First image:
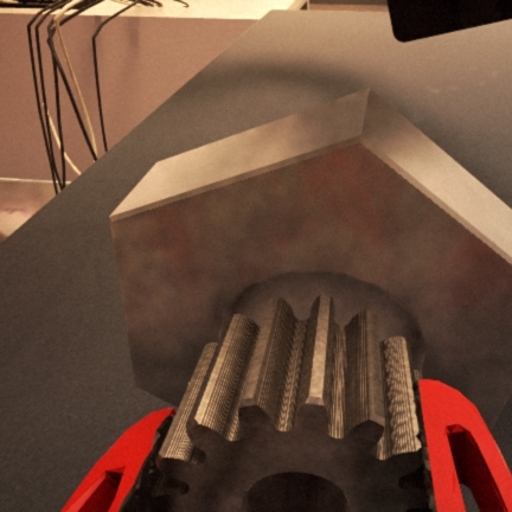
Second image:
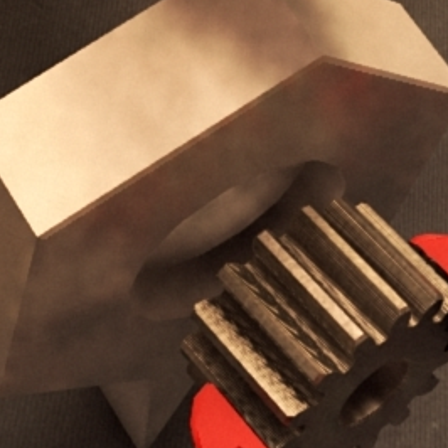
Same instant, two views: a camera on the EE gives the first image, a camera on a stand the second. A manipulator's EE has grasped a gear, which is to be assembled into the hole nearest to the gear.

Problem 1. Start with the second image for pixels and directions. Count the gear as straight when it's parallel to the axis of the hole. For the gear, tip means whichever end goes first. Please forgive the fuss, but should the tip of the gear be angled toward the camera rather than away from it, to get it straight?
Yes
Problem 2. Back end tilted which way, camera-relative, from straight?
Toward the camera.
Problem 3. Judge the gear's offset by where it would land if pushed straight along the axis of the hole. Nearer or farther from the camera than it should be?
nearer
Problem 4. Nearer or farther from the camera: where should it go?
farther
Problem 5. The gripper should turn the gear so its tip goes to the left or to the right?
So the tip goes to the right.
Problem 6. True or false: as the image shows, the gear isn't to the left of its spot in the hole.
True
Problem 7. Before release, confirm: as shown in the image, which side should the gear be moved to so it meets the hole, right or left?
Left
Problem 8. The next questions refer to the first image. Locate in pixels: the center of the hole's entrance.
[321, 350]
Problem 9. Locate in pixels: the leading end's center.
[310, 387]
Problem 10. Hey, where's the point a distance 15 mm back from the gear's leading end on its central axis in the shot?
[303, 451]
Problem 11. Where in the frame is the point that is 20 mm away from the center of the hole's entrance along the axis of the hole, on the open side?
[306, 432]
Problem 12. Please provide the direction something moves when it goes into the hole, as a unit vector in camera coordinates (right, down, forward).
[0.10, -0.60, 0.80]
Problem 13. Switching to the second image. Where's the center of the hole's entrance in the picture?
[240, 243]
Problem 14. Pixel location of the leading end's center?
[280, 290]
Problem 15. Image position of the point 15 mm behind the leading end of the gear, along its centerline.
[335, 349]
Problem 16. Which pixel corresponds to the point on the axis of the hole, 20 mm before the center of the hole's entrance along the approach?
[300, 333]
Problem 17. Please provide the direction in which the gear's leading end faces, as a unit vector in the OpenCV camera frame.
[-0.65, -0.65, 0.39]
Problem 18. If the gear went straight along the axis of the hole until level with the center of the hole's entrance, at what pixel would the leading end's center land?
[241, 233]
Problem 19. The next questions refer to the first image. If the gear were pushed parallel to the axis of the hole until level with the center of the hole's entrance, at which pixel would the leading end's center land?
[319, 338]
